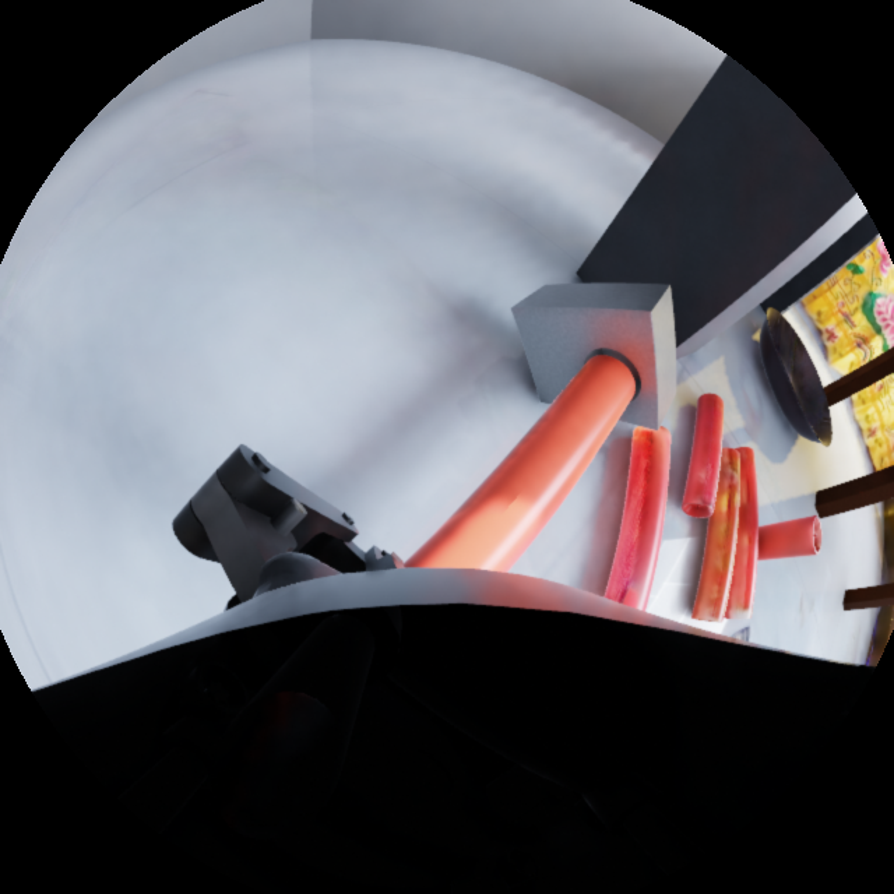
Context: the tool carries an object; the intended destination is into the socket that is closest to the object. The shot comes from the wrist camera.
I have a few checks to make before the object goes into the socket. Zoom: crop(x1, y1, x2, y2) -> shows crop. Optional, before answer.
crop(450, 260, 720, 530)
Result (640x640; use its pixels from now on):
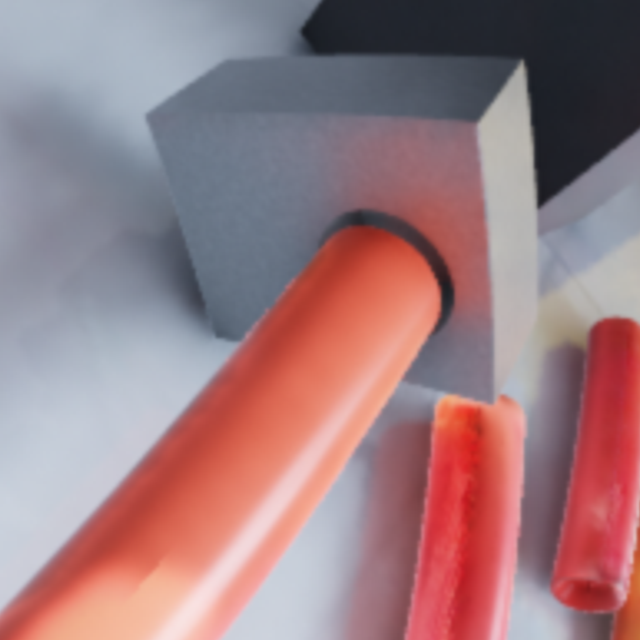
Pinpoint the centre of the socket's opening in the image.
[384, 278]
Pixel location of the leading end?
[380, 283]
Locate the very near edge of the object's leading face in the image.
[410, 242]
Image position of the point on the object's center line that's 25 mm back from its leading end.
[341, 334]
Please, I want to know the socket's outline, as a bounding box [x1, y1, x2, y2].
[317, 209, 454, 341]
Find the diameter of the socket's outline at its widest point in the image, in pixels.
154
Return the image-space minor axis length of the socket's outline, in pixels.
111
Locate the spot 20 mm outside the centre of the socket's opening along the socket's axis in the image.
[354, 317]
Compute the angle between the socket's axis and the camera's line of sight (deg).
41.5
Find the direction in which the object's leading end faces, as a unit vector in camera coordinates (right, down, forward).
[0.68, -0.65, 0.33]
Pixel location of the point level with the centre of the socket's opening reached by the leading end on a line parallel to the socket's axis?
[381, 282]
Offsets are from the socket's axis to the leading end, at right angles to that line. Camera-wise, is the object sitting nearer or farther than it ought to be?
farther
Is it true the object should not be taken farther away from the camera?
Yes
